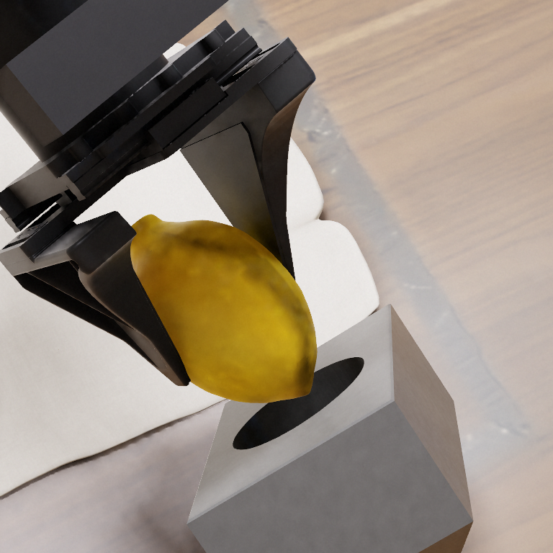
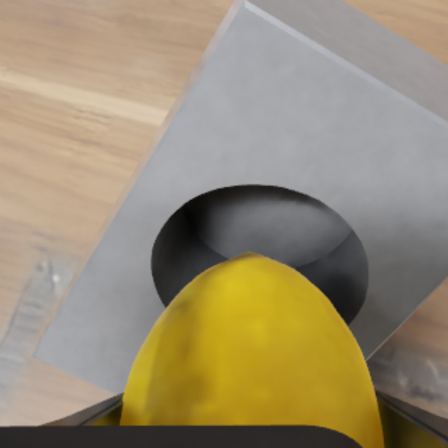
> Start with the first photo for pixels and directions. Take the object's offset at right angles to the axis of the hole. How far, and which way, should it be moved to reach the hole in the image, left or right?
5.5 mm left

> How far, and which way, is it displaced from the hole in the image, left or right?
5.5 mm right

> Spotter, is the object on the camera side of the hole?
Yes

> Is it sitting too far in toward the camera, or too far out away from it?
Too far in toward the camera

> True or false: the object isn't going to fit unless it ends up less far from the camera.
False

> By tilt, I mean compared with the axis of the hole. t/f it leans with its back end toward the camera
false

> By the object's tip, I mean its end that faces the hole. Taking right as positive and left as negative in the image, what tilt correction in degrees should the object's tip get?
-12°

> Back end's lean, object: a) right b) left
b
